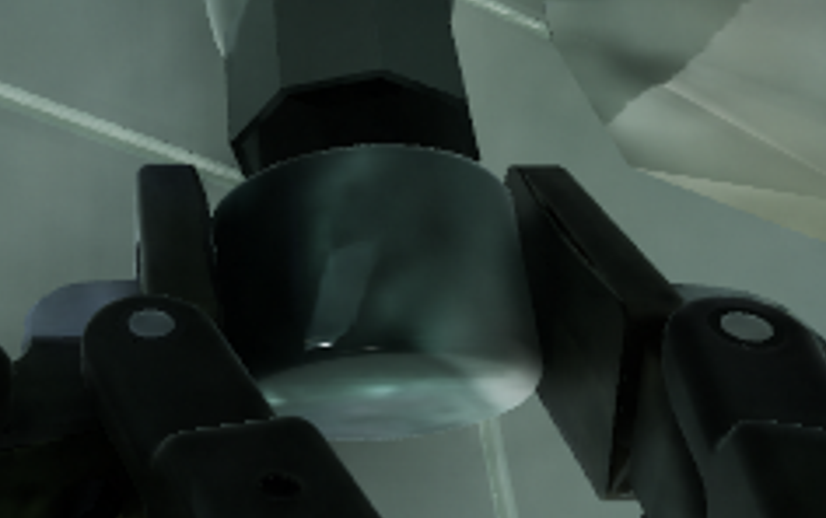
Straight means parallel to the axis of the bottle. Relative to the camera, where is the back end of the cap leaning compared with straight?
Away from the camera

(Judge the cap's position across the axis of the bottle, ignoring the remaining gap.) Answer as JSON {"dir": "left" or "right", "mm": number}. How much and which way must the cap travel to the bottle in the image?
{"dir": "right", "mm": 1}

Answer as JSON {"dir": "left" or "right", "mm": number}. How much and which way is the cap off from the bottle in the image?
{"dir": "left", "mm": 1}

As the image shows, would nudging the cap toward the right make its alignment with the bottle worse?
No
